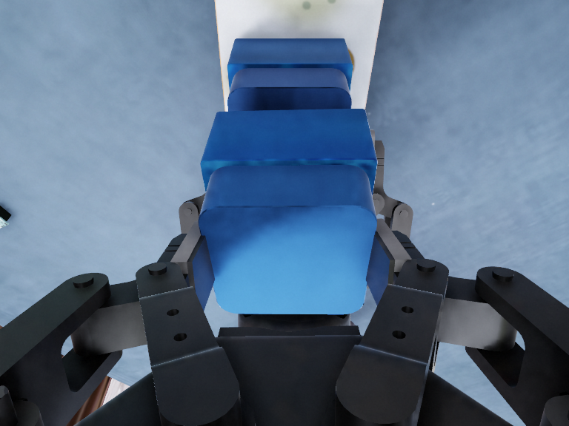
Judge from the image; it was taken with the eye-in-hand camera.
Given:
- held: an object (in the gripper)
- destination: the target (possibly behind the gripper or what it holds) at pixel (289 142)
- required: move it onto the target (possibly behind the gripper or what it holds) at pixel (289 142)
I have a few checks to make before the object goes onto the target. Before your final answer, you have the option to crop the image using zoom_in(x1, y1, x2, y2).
zoom_in(90, 20, 430, 360)
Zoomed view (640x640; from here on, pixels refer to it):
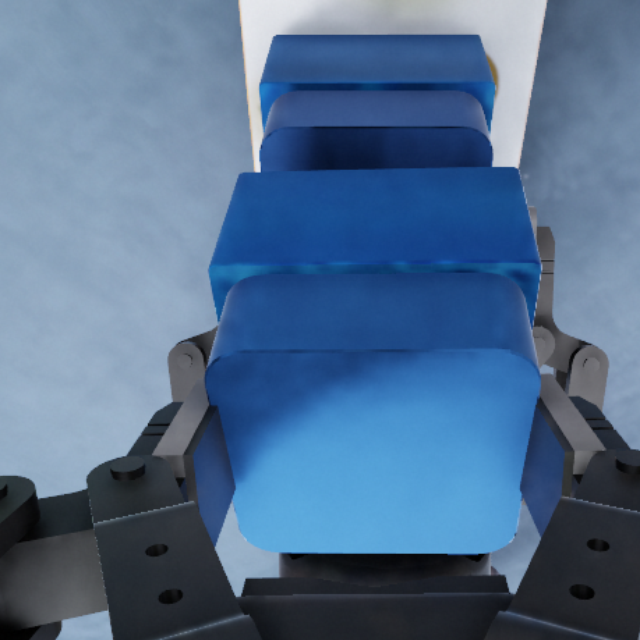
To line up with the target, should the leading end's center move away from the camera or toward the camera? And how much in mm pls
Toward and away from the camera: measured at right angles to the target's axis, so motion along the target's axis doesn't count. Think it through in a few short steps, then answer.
Leading end at (380, 285), target at (375, 231)
Gap along the axis ≈ 20.7 mm
Pushed straight on, it lands at (380, 240)
Its miss has a component of 9.8 px away from the camera
Scale that way ≈ 3.17 px/mm
Offset = 9.8 / 3.17 = 3.1 mm
Answer: toward, 3.1 mm
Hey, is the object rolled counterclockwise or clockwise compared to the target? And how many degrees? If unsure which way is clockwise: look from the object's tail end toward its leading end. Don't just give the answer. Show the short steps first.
Across its leading end, its midline runs from (254, 286) to (507, 284)
Matched to the target, that would run from (254, 283) to (507, 286)
So it's rolled about 1° counterclockwise
Answer: counterclockwise, 1 degree
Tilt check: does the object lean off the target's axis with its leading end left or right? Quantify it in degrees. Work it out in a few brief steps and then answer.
Leading end at (380, 285)
50 mm back along its center line: (376, 430)
If it were straight, that would be at (380, 428)
The difference has a component of 4.6 px left
At about 4.92 px/mm, that's 4.6 / 4.92 = 0.9 mm
Its tail end leans asin(0.9 / 50) = 1° that way, so its leading end points right
Answer: right, 1 degree
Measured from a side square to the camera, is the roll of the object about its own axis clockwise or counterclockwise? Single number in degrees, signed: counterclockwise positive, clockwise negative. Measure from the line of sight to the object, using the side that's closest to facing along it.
+3
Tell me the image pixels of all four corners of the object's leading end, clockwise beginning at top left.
(236, 170), (520, 166), (497, 378), (269, 378)
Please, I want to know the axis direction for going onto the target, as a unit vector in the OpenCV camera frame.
[0.01, -0.66, 0.75]
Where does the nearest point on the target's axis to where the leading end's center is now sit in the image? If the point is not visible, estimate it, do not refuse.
(375, 275)
